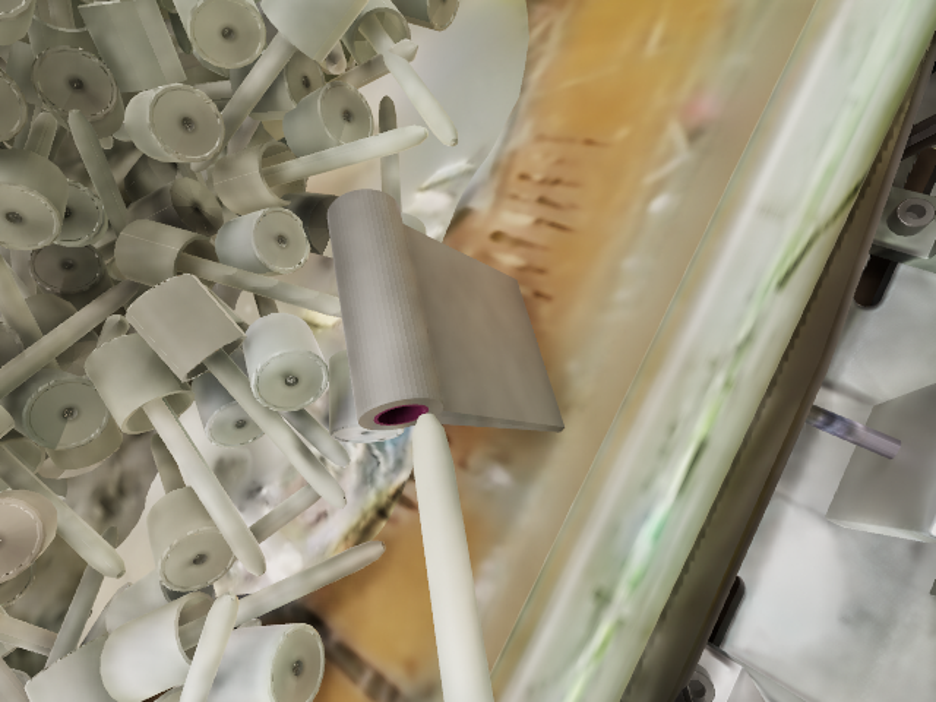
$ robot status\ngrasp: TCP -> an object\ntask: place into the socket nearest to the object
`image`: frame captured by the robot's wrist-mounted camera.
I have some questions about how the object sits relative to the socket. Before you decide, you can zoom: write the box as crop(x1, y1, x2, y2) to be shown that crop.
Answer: crop(250, 312, 640, 702)
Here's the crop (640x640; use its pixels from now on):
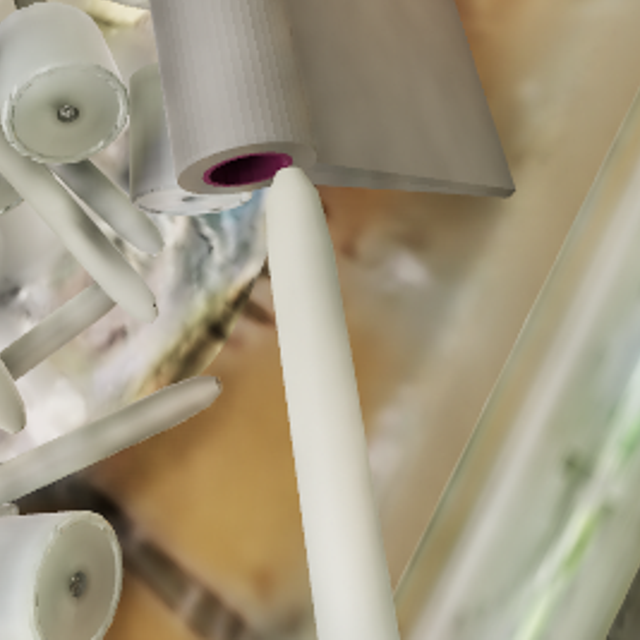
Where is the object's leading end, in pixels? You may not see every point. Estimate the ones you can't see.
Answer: [288, 168]
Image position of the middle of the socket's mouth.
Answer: [248, 170]
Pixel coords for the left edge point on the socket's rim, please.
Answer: [208, 178]
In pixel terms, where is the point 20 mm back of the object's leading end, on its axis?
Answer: [321, 389]
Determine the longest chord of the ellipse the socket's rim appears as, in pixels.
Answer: 79 px
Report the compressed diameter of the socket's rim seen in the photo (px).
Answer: 26 px
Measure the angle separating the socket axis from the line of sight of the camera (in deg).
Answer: 70.9°
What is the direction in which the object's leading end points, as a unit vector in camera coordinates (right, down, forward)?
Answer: [-0.18, -0.86, 0.47]
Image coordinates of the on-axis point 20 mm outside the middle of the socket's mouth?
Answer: [286, 373]
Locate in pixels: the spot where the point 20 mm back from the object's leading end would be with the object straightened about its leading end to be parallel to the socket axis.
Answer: [334, 388]
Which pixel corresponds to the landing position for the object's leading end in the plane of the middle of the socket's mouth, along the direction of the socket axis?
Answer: [282, 142]
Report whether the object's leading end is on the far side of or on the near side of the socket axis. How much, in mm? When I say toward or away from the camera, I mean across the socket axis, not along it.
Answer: Near side, 5.9 mm
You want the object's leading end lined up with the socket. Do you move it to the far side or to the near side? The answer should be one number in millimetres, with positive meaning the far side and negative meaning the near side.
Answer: 5.9
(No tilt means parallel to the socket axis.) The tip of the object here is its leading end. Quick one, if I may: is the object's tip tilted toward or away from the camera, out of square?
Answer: Away
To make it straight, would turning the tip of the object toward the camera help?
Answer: Yes
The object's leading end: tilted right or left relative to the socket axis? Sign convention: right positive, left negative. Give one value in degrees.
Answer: 3.0
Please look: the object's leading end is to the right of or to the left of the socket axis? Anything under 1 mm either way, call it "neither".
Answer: Right
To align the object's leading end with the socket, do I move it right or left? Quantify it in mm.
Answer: Left, 3.8 mm
